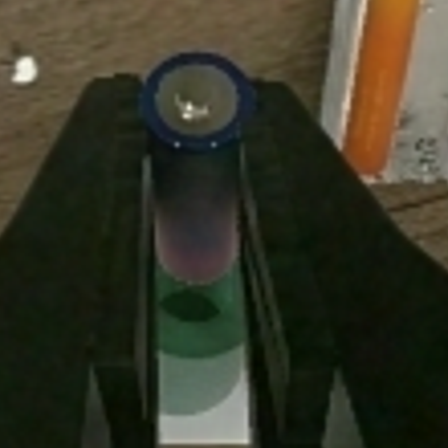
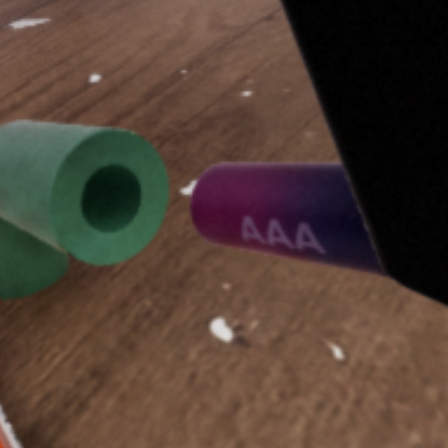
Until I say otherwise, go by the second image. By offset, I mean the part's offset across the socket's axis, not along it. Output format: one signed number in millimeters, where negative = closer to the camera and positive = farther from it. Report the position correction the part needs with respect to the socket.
1.0
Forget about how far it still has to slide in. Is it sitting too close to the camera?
Yes
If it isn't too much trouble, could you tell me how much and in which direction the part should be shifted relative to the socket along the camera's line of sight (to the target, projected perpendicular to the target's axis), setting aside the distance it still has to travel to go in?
1.0 mm away from the camera
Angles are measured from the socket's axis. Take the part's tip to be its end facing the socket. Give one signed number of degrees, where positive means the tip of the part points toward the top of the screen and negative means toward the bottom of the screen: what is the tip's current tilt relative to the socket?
-6.8
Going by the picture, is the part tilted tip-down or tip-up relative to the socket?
tip-down
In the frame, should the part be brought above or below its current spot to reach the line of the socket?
Below
